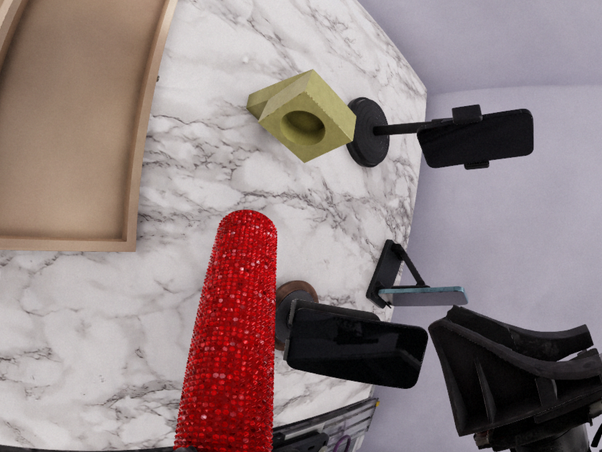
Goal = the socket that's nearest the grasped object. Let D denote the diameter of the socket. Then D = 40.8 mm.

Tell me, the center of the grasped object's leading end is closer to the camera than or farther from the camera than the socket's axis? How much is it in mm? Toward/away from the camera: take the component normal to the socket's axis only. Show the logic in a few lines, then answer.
Leading end at [247, 231], socket at [302, 128]
Gap along the axis ≈ 112.2 mm
Pushed straight in, it lands at [287, 121]
Its miss has a component of 2.3 px closer to the camera
Scale that way ≈ 0.84 px/mm
Offset = 2.3 / 0.84 = 2.7 mm
Answer: Closer, 2.7 mm
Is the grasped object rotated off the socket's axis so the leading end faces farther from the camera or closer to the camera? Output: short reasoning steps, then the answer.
If it were straight, the grasped object would be seen about 64° from end-on
It's seen about 42° from end-on
Its tail end leans 64 - 42 = 22° closer to the camera, so its leading end points farther from the camera
Answer: Farther
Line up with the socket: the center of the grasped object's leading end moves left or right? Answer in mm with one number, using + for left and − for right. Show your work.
Leading end at [247, 231], socket at [302, 128]
Gap along the axis ≈ 112.2 mm
Pushed straight in, it lands at [287, 121]
Its miss has a component of 16.4 px left
Scale that way ≈ 1.15 px/mm
Offset = 16.4 / 1.15 = 14.3 mm
Answer: -14.3
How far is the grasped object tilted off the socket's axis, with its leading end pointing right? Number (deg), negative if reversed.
-8
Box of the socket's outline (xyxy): [279, 110, 325, 145]
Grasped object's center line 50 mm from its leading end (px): [239, 291]
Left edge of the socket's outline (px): [280, 121]
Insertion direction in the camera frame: [0.23, -0.85, 0.48]
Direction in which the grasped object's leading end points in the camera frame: [-0.01, -0.66, 0.75]
